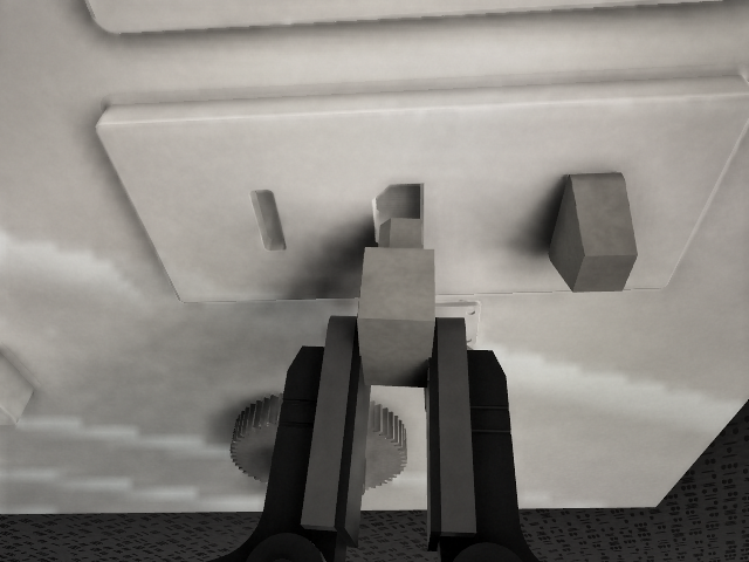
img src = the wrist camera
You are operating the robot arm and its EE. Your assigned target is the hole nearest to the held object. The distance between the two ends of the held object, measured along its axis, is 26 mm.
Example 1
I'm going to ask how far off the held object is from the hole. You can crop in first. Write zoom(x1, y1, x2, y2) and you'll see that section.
zoom(260, 150, 530, 420)
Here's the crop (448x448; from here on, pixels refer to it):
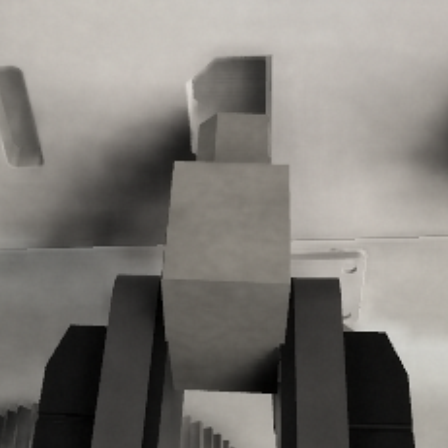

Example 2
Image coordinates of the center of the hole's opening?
(230, 117)

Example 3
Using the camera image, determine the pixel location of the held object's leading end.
(233, 162)

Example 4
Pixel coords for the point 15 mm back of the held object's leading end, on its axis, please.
(228, 259)

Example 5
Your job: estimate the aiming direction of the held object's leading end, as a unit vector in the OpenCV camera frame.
[0.06, -0.76, 0.65]

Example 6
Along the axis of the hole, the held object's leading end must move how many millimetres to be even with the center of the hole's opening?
5.8 mm

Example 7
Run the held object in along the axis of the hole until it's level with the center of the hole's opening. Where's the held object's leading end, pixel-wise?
(232, 131)

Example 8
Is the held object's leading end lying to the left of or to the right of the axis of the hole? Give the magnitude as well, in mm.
0.2 mm right

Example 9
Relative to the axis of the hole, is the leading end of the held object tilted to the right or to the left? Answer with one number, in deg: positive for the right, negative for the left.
+3.2

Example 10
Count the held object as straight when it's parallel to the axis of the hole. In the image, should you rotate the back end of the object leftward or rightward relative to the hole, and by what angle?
Rightward, 3.2°

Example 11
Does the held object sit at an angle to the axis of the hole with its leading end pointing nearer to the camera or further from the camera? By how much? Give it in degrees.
1.9° nearer

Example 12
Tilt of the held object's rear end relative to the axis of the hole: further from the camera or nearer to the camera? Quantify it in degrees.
1.9° further

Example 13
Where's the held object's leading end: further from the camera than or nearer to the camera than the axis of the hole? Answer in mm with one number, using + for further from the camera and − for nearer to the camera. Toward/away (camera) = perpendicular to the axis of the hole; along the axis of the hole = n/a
+2.2

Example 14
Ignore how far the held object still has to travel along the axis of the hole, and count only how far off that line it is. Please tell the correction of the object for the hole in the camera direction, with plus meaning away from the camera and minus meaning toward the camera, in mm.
-2.2 mm
